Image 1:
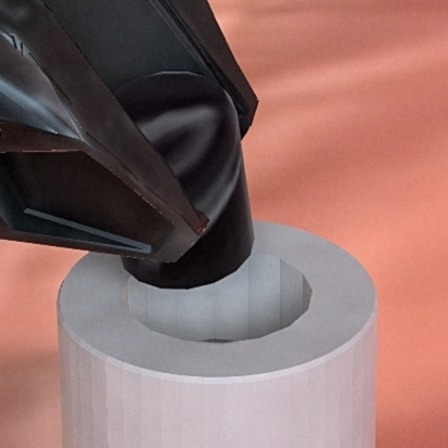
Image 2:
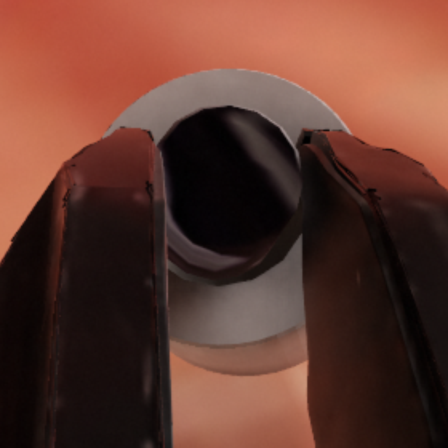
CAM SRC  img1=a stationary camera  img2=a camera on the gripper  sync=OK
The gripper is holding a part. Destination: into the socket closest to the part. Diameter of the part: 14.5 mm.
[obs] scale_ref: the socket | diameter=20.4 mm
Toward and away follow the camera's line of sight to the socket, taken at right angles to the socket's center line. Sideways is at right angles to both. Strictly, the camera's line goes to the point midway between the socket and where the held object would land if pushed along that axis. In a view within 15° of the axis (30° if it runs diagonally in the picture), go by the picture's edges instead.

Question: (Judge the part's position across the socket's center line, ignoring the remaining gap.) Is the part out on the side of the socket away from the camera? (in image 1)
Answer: Yes

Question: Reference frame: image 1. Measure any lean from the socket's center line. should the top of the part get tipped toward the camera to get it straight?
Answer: no

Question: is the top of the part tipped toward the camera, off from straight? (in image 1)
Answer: yes

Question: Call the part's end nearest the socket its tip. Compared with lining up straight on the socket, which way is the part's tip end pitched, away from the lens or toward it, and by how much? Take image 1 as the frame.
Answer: Away from the lens, 10°

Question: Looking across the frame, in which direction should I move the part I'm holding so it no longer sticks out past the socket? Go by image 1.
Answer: To the right.

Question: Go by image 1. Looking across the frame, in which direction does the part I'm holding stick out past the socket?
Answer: To the left.

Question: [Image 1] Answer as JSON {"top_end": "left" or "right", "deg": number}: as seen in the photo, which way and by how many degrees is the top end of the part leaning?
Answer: {"top_end": "left", "deg": 6}
